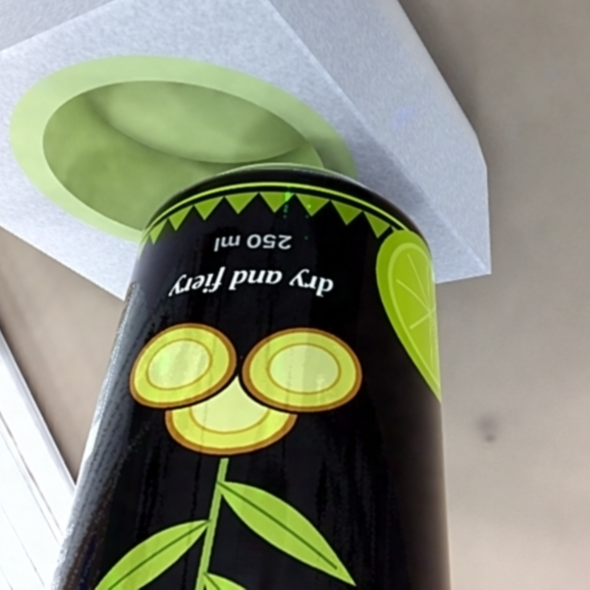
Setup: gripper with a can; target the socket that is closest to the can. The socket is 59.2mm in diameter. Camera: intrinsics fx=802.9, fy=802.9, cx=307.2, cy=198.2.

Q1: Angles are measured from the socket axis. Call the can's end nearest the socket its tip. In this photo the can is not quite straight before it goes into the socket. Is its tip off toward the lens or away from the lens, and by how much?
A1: Away from the lens, 9.8°
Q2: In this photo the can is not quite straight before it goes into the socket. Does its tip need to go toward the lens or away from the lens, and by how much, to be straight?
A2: Toward the lens, 9.8°
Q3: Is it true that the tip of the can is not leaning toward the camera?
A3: Yes
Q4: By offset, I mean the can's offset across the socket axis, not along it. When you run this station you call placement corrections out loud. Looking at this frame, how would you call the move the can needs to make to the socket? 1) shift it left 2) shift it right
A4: 1
